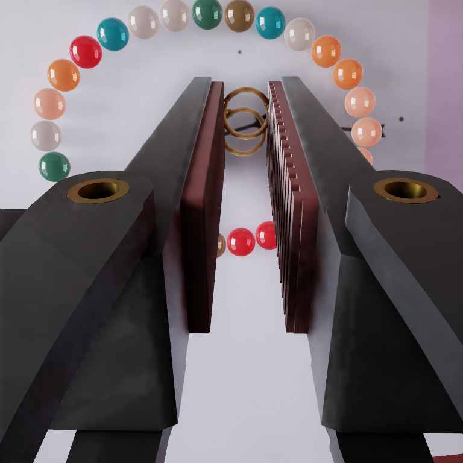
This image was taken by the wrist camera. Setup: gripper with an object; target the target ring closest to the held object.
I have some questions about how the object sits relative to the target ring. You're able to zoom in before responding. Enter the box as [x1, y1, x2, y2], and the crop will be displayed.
[150, 50, 300, 200]
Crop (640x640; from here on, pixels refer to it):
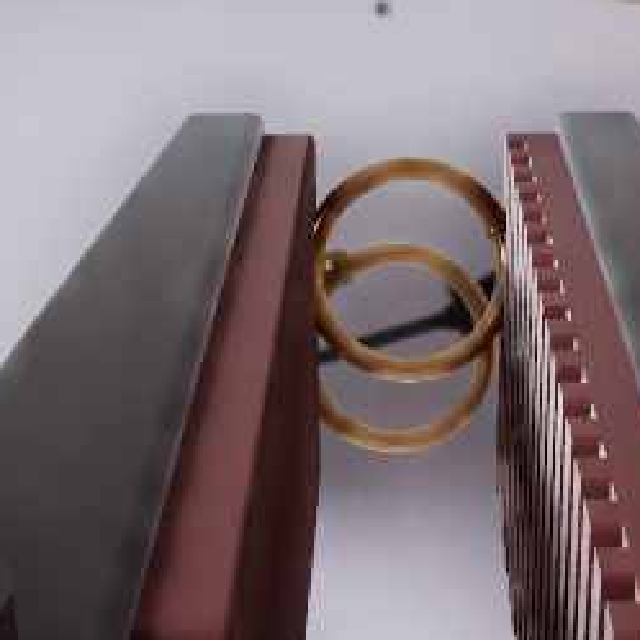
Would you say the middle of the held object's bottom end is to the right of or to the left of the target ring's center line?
right
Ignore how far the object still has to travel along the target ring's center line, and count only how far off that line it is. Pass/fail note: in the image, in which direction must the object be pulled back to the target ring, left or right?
Left
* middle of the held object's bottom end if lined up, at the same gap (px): (400, 341)
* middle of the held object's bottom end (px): (415, 268)
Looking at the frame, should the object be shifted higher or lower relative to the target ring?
Lower
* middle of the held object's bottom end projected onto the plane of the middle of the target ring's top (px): (408, 271)
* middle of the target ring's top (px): (393, 342)
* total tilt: 6°
